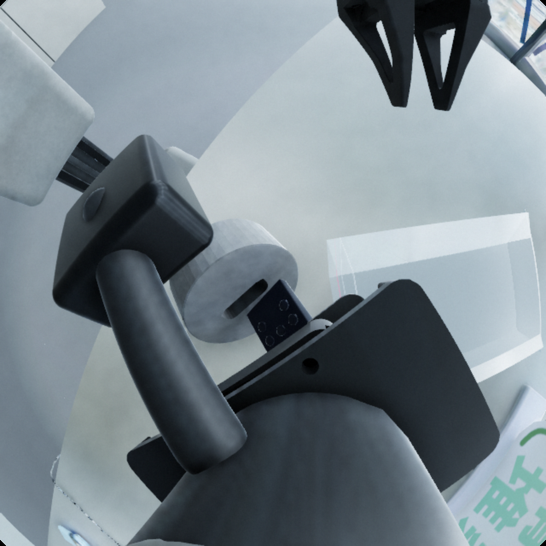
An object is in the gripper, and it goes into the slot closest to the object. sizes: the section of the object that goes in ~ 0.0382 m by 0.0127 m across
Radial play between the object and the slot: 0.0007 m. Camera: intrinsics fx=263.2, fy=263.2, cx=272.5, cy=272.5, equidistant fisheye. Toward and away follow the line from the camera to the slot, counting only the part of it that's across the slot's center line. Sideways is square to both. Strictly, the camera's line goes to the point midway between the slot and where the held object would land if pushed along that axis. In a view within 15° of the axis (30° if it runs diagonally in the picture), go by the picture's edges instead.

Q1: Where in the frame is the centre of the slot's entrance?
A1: [245, 300]

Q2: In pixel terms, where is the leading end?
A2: [266, 297]

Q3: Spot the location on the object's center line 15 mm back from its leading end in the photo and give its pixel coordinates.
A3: [276, 315]

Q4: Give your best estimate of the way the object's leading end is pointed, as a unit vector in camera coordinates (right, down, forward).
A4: [-0.48, -0.73, 0.49]

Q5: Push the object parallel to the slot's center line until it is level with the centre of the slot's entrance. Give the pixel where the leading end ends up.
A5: [259, 289]

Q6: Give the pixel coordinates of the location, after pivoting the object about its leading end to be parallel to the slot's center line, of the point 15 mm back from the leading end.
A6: [277, 312]

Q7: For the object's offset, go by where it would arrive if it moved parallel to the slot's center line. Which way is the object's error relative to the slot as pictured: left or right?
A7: Right

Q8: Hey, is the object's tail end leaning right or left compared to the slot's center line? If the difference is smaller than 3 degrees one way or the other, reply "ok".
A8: Left

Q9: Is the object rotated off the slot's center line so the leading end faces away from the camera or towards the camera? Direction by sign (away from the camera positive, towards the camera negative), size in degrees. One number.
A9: -10

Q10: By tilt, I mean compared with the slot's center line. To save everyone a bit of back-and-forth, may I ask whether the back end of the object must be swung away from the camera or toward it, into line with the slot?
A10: Toward

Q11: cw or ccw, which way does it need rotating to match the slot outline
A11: cw

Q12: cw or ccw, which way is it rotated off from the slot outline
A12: ccw

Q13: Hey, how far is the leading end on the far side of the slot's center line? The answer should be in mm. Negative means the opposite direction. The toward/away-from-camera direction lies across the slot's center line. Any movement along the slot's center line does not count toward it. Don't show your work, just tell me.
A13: -1

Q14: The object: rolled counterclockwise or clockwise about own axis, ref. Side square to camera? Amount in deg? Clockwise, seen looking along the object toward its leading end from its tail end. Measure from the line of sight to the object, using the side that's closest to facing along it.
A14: 33 degrees counterclockwise

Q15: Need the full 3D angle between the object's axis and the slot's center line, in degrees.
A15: 12
